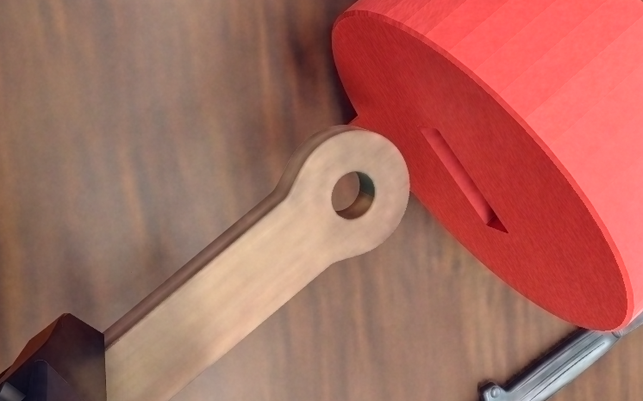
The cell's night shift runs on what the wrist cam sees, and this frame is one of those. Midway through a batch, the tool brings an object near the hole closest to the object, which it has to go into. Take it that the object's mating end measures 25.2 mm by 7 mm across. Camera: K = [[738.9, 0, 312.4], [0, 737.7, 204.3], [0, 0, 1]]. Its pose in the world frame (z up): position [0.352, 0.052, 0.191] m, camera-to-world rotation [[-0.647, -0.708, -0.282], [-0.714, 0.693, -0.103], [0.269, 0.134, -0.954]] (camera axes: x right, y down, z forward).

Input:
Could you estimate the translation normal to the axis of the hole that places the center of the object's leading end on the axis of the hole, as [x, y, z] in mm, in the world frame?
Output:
[-12.6, 0.8, 4.3]
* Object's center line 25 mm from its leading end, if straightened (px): [298, 233]

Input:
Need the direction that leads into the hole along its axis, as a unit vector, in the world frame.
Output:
[-0.06, -1.00, 0.00]

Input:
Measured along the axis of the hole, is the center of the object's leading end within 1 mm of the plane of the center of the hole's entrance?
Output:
No
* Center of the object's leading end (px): [393, 151]
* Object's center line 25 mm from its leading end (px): [298, 231]

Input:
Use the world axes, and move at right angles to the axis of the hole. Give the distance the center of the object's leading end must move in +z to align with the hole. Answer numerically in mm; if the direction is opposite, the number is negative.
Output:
4

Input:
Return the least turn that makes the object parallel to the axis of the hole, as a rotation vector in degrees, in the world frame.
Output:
[-3, 0, 2]
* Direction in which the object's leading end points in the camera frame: [0.76, -0.63, 0.18]
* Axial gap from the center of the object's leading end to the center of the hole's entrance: 7 mm
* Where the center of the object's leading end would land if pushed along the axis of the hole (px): [418, 129]

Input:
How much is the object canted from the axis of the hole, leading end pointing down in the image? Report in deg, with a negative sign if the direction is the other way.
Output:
1

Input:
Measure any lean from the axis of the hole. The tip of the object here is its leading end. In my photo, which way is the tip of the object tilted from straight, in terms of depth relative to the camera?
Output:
Away from the camera

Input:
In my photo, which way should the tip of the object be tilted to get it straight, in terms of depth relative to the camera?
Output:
Toward the camera
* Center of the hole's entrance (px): [463, 179]

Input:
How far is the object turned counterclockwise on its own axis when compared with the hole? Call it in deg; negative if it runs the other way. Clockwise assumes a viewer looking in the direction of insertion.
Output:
-8
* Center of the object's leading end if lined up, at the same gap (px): [438, 201]
